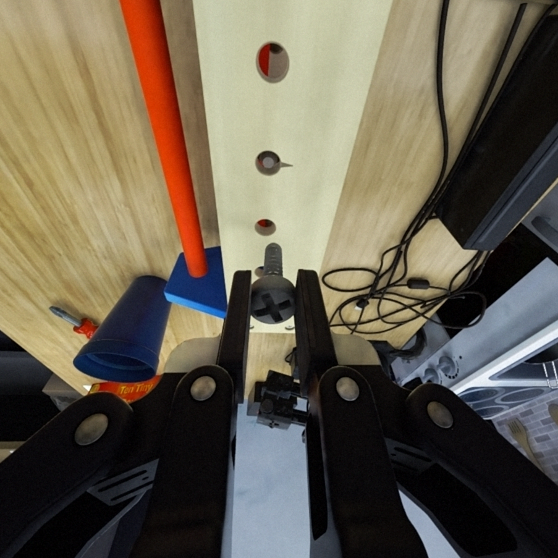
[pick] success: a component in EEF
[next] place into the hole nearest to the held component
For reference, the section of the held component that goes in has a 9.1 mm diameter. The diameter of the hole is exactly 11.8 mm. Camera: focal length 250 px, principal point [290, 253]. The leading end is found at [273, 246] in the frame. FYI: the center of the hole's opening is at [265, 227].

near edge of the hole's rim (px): [265, 219]
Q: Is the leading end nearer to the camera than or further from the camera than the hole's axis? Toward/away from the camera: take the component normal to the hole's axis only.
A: nearer
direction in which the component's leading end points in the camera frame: [-0.05, -0.49, 0.87]
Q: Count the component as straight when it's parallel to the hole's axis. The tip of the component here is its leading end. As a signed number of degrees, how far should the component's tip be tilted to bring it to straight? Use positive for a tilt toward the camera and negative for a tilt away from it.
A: +14°
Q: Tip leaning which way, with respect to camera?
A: Away from the camera.
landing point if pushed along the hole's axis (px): [274, 226]
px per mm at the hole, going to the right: 1.7
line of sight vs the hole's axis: 38°
